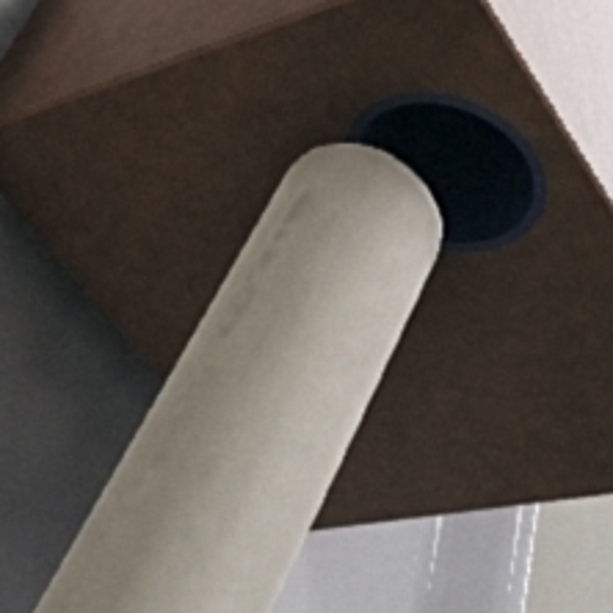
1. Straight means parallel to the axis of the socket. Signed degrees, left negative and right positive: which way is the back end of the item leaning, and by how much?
-4°
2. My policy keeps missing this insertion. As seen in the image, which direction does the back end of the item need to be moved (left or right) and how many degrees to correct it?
Right, 4 degrees
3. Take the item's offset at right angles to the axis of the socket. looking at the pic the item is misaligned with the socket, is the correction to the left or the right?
to the right
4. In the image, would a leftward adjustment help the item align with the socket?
No
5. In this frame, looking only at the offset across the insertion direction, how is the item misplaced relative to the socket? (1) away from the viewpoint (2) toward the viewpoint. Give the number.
2
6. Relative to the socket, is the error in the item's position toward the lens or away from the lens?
Toward the lens
